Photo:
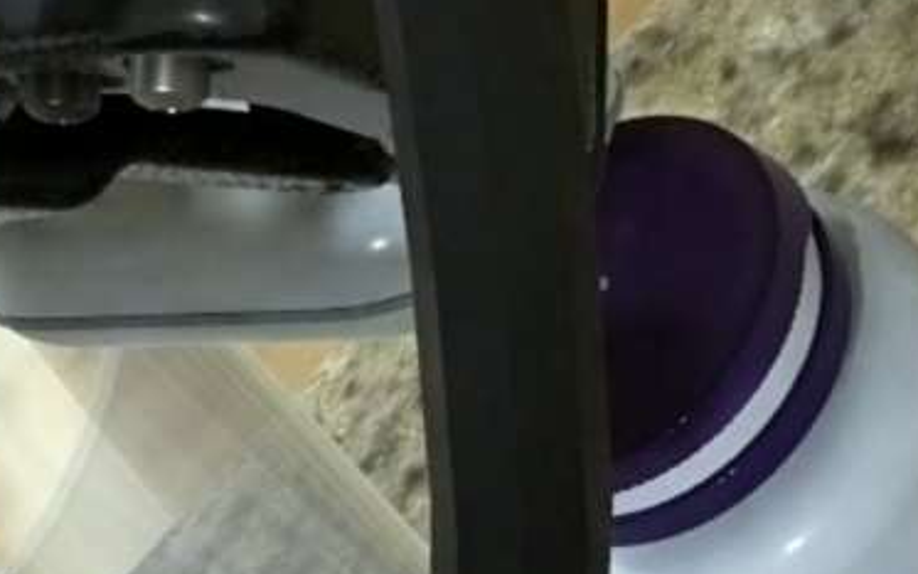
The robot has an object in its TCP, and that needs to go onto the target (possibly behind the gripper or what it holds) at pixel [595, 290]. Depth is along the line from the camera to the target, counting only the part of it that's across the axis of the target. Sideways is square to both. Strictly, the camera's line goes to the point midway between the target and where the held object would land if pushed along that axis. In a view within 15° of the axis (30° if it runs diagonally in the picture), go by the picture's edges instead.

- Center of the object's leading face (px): (318, 249)
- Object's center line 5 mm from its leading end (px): (300, 204)
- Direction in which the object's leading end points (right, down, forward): [0.30, 0.80, 0.52]
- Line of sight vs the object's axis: 64°
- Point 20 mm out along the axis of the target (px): (476, 178)
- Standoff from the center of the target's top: 1.25 cm
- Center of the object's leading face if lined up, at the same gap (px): (522, 221)
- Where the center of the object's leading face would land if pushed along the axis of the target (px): (393, 315)
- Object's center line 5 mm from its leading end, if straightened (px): (286, 222)
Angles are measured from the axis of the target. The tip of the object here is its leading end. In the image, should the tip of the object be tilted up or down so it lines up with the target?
up
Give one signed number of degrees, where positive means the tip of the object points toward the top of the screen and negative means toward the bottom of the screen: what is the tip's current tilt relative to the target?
-24
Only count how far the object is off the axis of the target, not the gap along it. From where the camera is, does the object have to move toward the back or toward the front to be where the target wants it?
front
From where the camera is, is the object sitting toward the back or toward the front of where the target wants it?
back
